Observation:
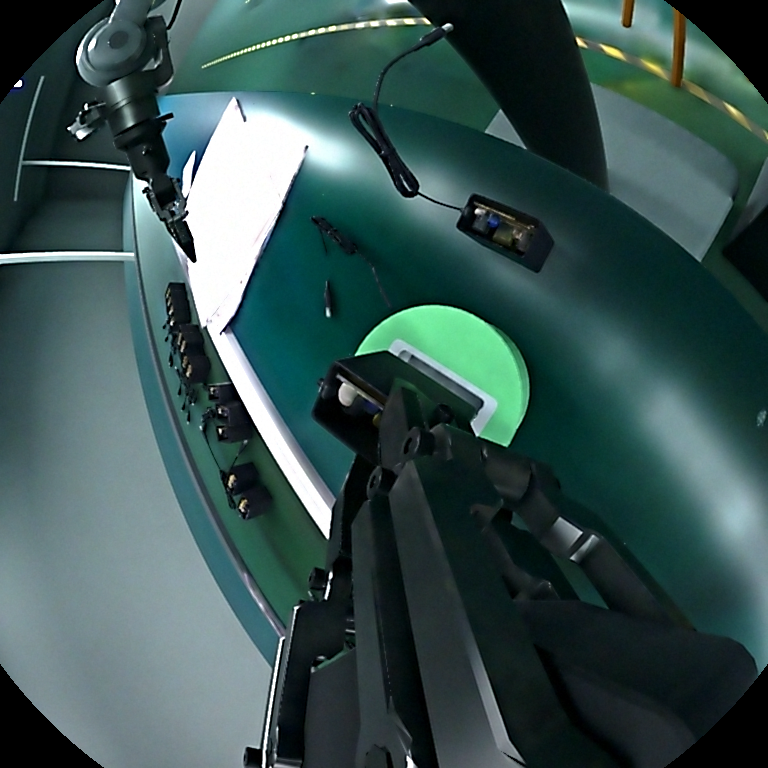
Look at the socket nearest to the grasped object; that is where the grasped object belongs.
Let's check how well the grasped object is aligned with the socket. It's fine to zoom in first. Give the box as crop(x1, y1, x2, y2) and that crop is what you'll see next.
crop(300, 240, 540, 480)
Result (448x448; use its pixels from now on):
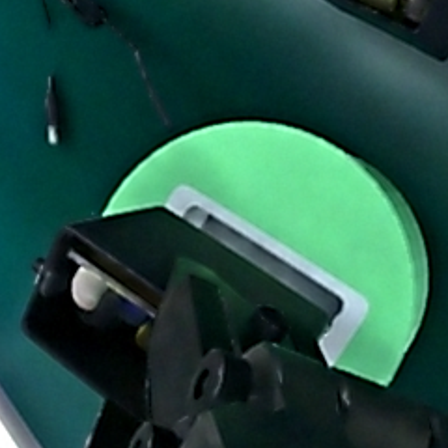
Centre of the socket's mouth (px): [241, 293]
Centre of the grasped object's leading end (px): [218, 301]
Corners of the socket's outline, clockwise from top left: [191, 201], [347, 301], [291, 386], [142, 285]
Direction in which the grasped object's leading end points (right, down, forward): [0.45, -0.18, 0.87]
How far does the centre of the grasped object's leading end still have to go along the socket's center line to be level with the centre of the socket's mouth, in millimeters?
Unclear from nearly end-on: roughly 20 to 38 mm. A side view would help.
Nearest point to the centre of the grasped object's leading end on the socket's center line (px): [218, 301]
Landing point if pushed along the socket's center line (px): [241, 293]
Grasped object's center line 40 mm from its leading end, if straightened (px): [161, 322]
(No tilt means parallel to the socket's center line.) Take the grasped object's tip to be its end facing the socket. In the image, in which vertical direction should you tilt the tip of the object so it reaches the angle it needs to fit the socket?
Down
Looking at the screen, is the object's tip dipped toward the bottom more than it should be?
No
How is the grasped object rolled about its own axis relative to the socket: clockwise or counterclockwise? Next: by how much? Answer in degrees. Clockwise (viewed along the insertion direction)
0°
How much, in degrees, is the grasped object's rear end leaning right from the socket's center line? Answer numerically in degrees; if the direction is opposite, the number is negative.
-7
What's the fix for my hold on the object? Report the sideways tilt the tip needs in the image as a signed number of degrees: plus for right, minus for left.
-7°
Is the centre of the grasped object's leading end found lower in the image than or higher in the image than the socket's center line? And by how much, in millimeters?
0 mm
